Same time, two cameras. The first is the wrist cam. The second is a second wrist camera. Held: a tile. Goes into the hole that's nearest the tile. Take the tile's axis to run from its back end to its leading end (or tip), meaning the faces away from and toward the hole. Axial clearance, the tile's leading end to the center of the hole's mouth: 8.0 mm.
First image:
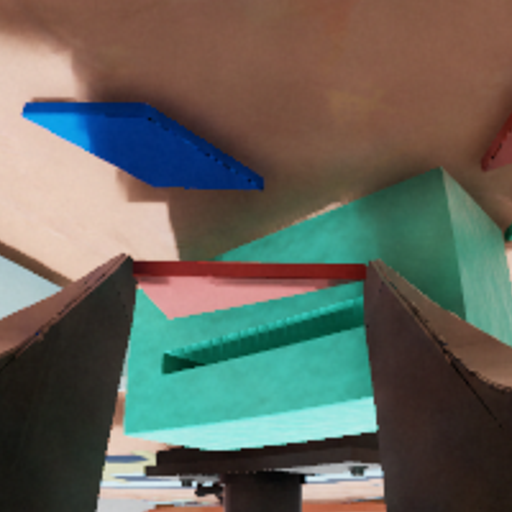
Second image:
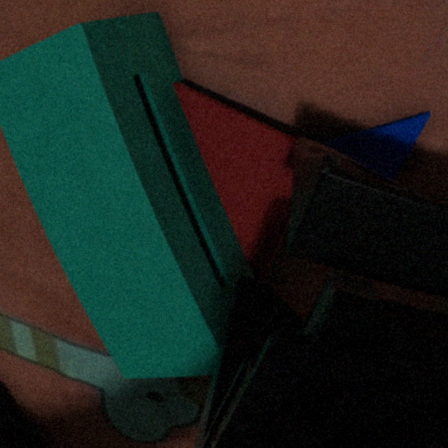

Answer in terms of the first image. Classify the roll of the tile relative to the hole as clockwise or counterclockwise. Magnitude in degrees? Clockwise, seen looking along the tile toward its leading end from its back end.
Clockwise, 7°
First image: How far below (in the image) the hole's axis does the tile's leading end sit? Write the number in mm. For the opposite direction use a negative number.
-11.9
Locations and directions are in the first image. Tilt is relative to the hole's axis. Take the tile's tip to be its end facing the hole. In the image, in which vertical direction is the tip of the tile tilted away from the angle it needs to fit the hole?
Up
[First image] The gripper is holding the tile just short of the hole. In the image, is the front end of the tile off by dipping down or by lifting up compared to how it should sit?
up
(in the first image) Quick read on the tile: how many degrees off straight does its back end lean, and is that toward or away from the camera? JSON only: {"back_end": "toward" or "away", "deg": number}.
{"back_end": "away", "deg": 2}
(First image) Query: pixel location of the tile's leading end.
(252, 296)
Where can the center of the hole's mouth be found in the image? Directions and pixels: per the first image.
(256, 340)
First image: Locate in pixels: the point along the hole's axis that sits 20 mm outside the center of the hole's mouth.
(210, 323)
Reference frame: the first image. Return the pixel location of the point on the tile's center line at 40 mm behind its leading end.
(139, 269)
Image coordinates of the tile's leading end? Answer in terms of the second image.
(216, 186)
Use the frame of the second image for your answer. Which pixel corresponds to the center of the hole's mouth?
(182, 188)
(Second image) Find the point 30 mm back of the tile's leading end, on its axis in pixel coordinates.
(285, 162)
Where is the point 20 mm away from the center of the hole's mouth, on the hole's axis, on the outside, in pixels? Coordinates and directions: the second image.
(231, 176)
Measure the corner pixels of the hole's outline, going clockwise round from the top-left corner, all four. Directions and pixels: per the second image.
(132, 76), (143, 71), (230, 284), (224, 296)
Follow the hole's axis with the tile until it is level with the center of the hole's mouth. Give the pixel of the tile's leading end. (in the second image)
(198, 190)
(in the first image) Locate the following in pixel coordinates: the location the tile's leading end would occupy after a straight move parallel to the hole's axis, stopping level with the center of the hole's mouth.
(269, 304)
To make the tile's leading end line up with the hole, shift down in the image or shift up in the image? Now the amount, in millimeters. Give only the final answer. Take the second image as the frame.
Up, 2.2 mm
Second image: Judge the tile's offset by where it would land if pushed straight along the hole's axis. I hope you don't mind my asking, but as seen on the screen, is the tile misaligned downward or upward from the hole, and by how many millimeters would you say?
Downward, 2.2 mm
